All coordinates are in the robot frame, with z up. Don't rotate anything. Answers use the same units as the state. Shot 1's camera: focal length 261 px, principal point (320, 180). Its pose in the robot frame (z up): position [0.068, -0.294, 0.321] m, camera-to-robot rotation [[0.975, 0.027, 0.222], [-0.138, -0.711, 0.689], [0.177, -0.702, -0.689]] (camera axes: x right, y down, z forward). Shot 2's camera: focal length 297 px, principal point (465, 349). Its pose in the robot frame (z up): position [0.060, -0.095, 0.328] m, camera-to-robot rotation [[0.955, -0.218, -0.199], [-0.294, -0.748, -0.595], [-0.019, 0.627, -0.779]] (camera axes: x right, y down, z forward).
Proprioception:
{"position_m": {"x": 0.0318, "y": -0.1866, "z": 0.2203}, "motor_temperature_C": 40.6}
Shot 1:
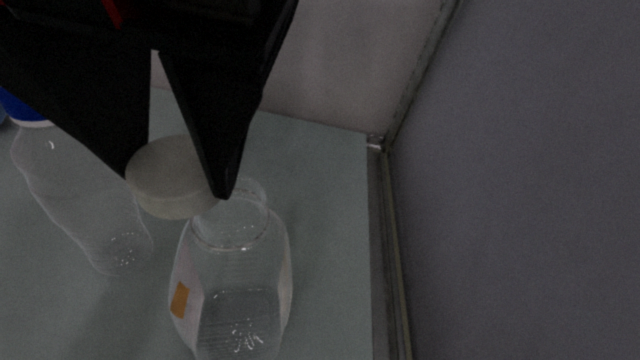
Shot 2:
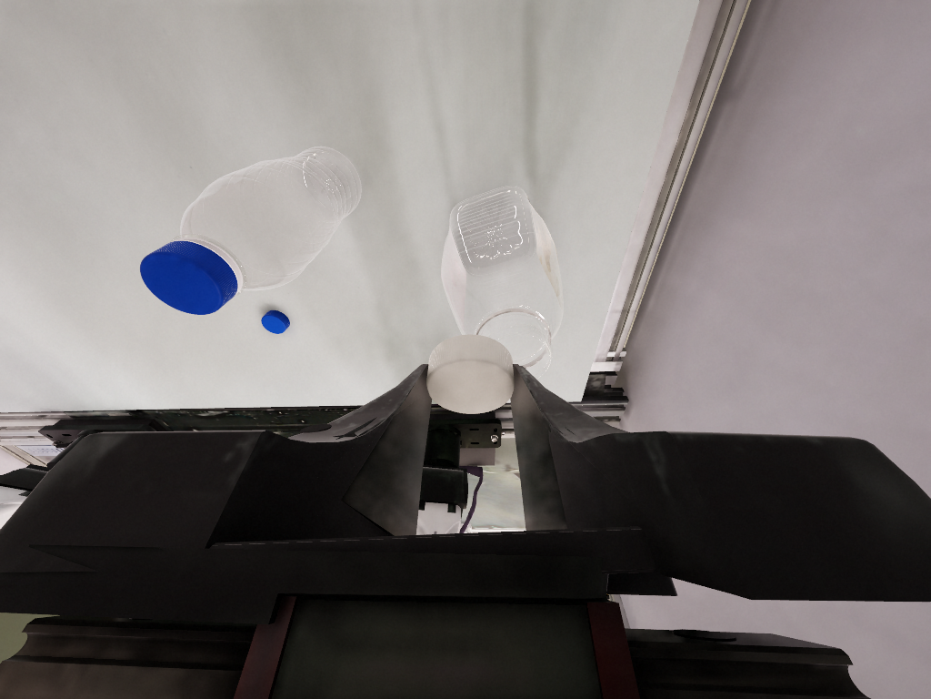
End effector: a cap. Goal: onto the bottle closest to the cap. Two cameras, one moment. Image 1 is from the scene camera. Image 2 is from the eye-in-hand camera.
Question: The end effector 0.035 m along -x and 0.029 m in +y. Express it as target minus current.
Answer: {"x": -0.0350, "y": 0.0290, "z": 0.0000}
